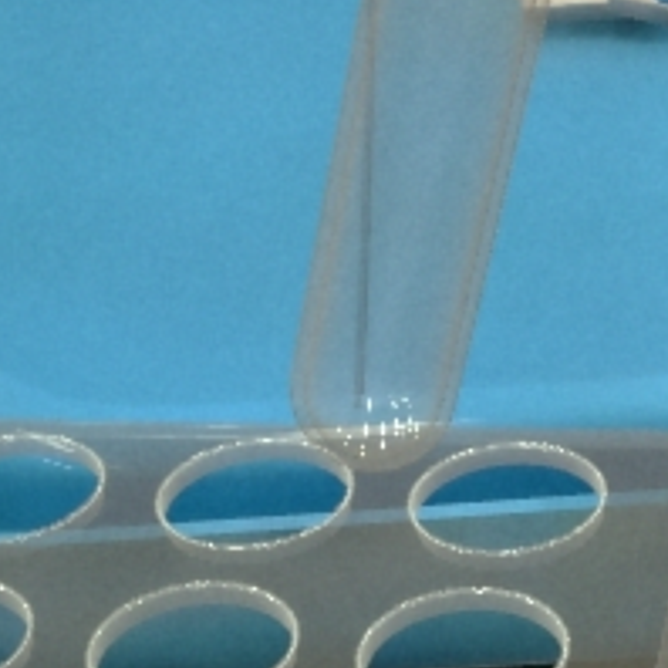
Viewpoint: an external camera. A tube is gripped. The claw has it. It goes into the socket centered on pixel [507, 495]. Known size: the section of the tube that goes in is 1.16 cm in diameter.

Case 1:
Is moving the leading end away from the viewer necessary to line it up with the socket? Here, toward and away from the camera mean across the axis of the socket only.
yes
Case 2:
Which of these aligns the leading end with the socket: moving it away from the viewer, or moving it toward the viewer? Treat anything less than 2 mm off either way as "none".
none
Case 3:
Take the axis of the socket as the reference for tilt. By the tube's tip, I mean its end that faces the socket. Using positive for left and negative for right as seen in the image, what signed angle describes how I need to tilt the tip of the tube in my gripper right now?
-17°
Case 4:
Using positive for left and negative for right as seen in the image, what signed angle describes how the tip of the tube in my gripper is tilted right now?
17°
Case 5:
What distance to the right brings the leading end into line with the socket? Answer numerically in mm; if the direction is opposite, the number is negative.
+10
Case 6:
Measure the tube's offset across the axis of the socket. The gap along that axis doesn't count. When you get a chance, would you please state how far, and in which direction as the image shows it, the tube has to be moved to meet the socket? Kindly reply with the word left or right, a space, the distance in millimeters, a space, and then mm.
right 10 mm
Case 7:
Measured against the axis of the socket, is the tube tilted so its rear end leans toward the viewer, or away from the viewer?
toward
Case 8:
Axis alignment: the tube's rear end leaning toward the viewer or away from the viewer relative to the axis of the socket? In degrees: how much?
toward, 3 degrees
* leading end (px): (359, 455)
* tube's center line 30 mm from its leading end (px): (438, 83)
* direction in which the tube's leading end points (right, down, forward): [-0.25, 0.77, 0.59]
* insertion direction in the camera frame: [0.04, 0.79, 0.61]
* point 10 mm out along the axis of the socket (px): (494, 378)
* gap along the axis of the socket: 6 mm
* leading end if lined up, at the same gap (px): (499, 427)
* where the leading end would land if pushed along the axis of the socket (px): (369, 524)
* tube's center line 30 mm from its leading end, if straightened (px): (302, 69)
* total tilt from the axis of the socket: 17 degrees
